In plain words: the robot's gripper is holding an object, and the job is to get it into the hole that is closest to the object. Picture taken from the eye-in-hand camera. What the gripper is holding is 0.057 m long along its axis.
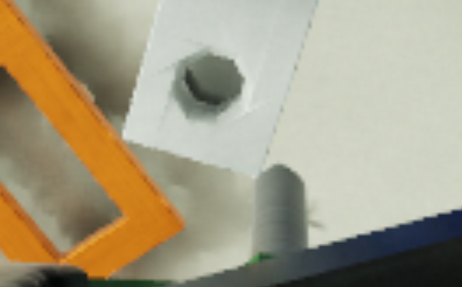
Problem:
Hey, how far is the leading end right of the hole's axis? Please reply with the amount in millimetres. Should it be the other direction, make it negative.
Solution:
8.4
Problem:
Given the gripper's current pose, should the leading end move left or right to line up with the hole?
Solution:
left
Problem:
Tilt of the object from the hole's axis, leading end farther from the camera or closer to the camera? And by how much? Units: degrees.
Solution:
closer, 4.7°
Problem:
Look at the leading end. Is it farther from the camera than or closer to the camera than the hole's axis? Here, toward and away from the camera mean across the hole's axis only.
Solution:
farther
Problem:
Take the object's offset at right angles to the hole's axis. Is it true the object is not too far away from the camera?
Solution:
No
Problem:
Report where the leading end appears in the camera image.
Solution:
(279, 170)
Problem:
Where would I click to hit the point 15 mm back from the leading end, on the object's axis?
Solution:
(279, 237)
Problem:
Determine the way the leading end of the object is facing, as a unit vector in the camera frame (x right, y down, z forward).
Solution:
[0.00, -0.48, 0.88]
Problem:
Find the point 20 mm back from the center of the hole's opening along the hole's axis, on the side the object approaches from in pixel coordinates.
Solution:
(204, 147)
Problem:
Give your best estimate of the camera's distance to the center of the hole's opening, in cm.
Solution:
14.5 cm
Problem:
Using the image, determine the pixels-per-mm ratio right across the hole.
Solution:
8.2
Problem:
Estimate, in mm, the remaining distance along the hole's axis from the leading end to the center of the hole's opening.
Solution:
13.0 mm
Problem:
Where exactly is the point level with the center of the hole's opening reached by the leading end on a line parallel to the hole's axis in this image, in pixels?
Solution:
(278, 130)
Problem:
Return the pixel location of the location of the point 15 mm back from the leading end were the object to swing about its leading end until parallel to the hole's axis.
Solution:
(279, 227)
